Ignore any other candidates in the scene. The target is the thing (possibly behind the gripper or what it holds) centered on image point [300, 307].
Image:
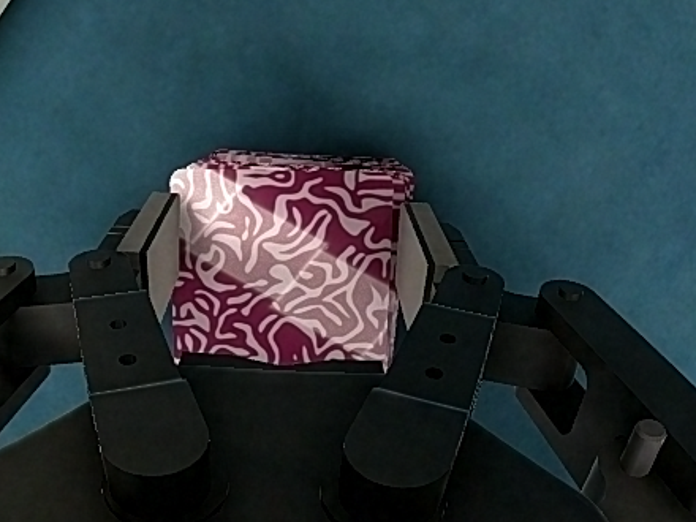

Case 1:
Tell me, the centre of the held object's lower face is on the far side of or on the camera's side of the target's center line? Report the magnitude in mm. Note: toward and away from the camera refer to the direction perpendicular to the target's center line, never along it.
Camera's side, 0.6 mm
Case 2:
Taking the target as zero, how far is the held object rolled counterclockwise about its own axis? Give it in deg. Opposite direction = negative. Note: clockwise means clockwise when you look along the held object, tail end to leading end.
1
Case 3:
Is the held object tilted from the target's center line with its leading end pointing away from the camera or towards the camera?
Away
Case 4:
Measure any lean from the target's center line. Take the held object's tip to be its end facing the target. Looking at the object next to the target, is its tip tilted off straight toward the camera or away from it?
Its tip is tilted off away from the camera.
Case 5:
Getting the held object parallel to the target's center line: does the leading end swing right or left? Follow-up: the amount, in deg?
Right, 1 degree
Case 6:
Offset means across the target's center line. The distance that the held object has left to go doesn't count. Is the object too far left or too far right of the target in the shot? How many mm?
Left, 2.8 mm
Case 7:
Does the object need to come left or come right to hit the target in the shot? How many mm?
Right, 2.8 mm
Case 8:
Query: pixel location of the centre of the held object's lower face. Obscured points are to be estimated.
(289, 326)
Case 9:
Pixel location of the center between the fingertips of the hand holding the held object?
(288, 237)
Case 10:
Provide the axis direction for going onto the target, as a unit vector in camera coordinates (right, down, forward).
[0.04, -0.20, 0.98]
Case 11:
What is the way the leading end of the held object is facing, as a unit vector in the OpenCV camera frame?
[0.02, -0.09, 1.00]
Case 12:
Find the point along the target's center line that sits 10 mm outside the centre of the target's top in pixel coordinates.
(299, 321)
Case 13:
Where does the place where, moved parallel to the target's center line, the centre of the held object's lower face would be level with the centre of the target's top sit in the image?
(290, 304)
